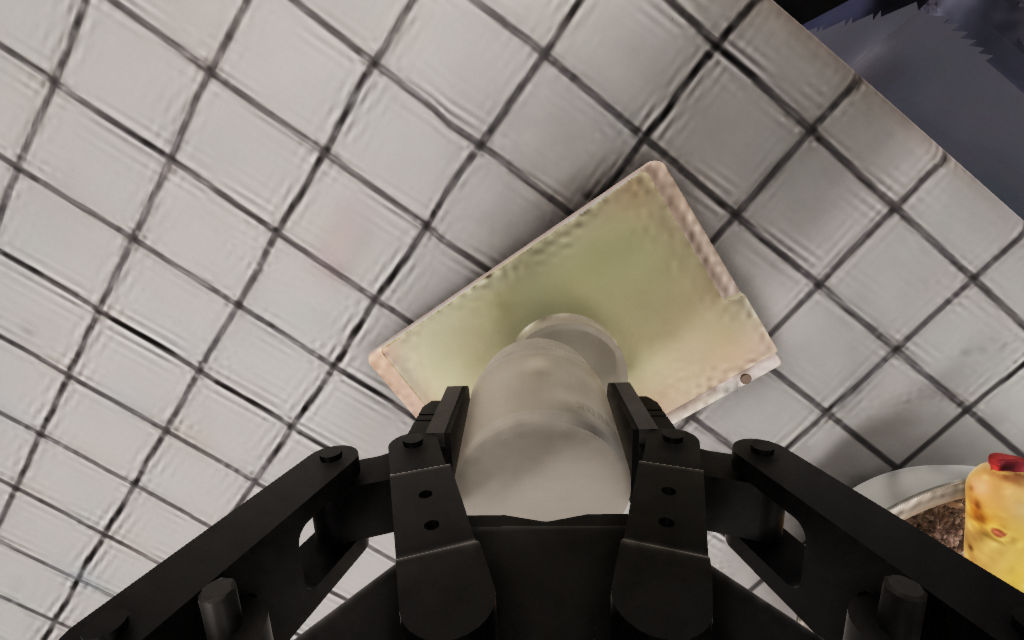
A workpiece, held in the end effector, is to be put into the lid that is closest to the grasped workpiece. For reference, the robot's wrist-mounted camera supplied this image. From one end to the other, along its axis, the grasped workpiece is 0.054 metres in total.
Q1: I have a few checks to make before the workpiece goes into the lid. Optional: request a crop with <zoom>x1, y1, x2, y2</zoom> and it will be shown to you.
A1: <zoom>320, 220, 620, 520</zoom>
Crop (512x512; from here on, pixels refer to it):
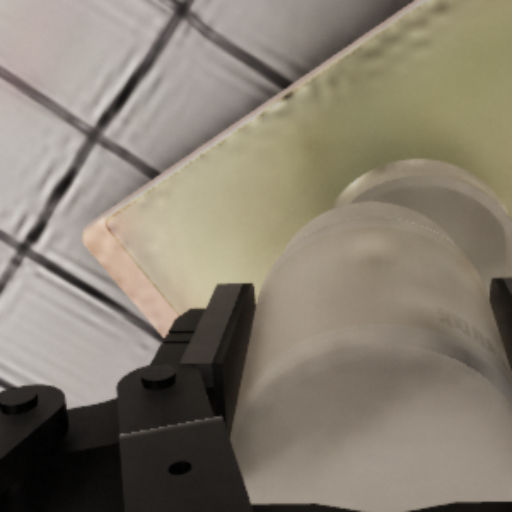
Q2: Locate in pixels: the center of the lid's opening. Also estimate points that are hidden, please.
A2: [420, 274]
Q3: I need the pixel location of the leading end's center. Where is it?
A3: [370, 288]
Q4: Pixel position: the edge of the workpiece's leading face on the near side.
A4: [358, 202]
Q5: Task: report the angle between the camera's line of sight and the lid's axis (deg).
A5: 25.9
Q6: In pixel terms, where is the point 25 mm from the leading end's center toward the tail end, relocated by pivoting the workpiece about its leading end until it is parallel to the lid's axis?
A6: [374, 348]
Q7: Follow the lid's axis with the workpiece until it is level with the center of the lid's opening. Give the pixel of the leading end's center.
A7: [369, 277]
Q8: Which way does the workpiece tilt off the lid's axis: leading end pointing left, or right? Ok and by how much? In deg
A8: 0.6 deg right
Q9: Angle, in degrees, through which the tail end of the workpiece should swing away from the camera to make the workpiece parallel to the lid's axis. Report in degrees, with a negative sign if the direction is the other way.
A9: -4.5
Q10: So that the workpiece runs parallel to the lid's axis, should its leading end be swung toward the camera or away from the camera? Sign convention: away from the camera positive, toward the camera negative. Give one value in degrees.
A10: +4.5
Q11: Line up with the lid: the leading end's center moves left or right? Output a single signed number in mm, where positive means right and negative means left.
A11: +11
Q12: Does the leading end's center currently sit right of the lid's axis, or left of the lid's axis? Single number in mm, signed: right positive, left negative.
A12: -11
